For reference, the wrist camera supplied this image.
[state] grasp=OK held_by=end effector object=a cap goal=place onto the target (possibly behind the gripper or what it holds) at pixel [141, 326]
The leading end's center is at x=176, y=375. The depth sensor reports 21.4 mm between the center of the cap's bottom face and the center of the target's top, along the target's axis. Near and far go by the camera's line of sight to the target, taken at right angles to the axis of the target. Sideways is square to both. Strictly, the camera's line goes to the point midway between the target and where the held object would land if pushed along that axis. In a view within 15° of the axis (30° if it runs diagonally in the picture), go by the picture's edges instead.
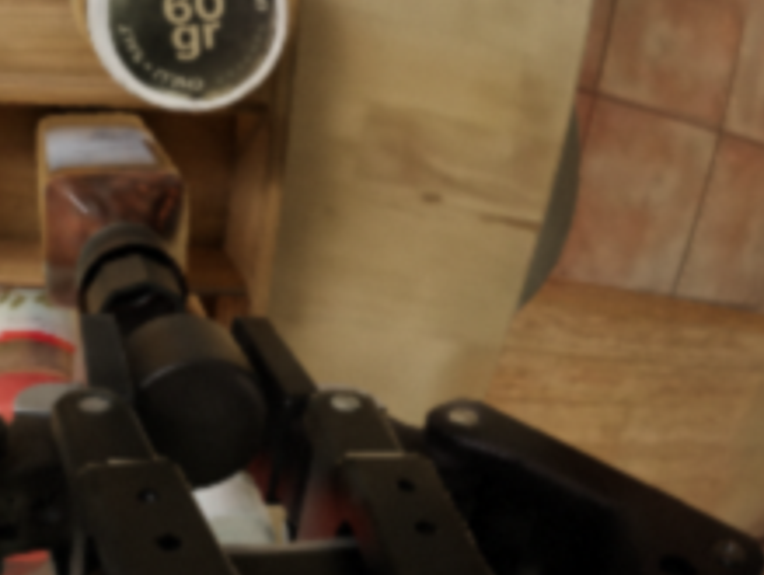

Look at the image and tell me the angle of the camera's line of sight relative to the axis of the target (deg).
26.1°

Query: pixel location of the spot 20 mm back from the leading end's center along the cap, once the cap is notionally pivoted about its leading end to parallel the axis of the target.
x=195, y=430

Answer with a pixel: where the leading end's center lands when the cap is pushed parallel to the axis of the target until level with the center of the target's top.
x=159, y=328

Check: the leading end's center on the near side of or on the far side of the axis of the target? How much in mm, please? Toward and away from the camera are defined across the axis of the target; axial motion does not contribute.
Far side, 2 mm

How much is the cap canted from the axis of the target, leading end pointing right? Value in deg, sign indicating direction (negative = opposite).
-0.4
